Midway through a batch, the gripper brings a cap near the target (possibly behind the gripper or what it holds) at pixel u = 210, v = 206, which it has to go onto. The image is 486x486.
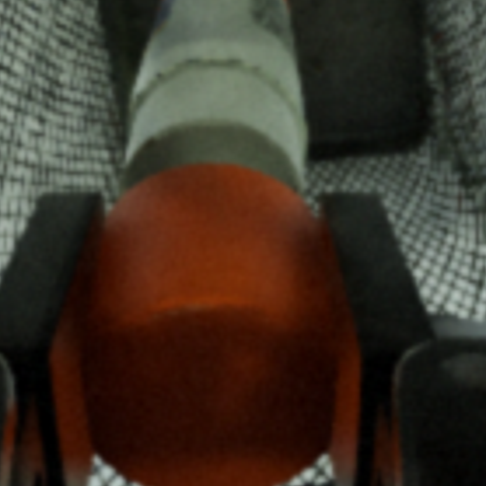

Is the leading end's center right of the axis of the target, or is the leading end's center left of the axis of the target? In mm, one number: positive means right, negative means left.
1
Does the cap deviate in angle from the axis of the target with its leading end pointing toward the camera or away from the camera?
toward
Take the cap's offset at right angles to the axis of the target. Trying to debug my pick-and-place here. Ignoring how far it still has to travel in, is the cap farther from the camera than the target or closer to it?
Farther
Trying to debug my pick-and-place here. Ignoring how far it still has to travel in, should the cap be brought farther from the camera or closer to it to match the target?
Closer
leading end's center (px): (211, 264)
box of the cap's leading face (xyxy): [94, 161, 328, 353]
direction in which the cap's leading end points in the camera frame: [-0.04, -0.59, 0.81]
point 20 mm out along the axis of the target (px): (204, 289)
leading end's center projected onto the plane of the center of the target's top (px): (214, 217)
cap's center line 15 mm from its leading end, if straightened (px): (207, 336)
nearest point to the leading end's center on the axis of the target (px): (207, 251)
